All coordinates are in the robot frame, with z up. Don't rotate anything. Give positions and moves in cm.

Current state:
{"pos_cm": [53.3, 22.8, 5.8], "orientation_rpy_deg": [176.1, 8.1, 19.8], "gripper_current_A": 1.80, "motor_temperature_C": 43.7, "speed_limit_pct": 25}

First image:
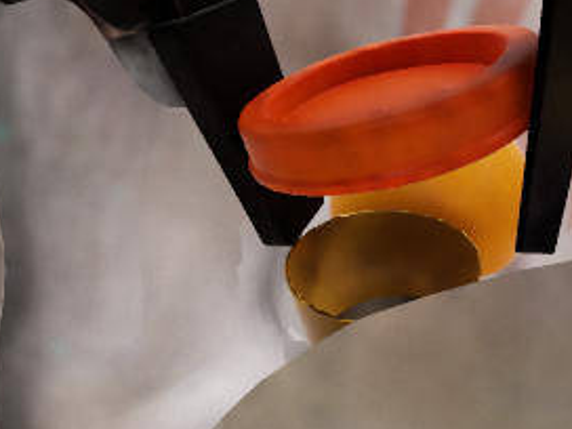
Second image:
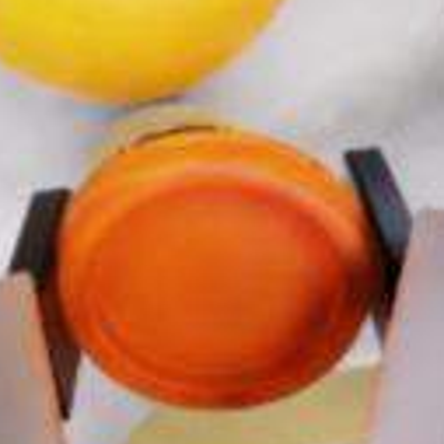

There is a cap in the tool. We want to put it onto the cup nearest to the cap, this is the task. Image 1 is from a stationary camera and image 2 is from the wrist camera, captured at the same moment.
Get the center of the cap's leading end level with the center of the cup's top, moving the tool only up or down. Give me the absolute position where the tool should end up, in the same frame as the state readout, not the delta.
[53.3, 22.8, 3.4]
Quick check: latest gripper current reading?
1.80 A
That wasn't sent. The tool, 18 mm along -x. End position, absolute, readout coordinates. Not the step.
[51.5, 22.8, 5.8]
